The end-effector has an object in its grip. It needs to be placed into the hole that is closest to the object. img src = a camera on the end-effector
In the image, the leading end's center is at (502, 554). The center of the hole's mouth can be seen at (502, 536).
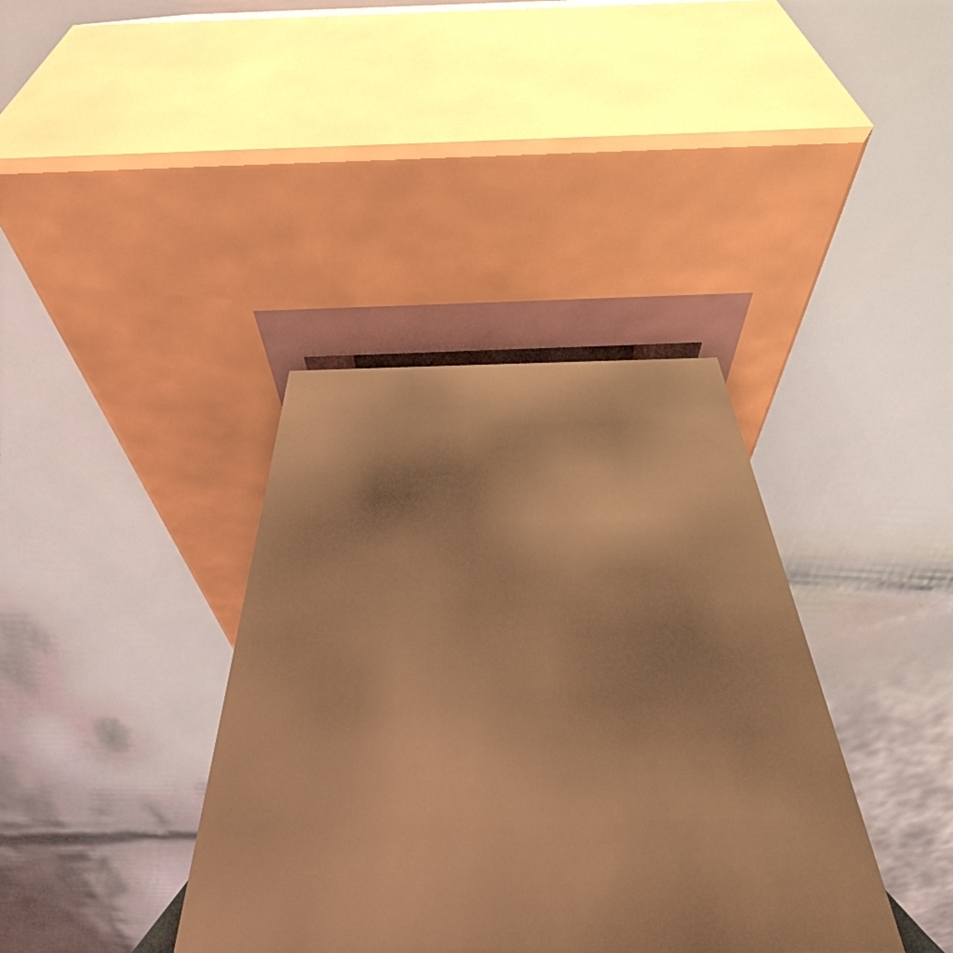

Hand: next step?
Move the object 4.3 mm away from the camera. Then slide it straight in.
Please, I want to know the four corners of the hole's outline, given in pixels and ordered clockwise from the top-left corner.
(303, 356), (702, 342), (624, 647), (379, 656)
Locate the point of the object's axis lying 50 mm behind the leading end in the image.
(519, 915)
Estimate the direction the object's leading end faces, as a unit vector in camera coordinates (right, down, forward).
[-0.02, -0.77, 0.63]
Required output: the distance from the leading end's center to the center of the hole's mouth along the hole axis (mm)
6.5 mm
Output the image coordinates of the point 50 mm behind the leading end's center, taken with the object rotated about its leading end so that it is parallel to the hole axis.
(524, 913)
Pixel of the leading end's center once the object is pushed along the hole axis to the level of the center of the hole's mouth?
(500, 521)
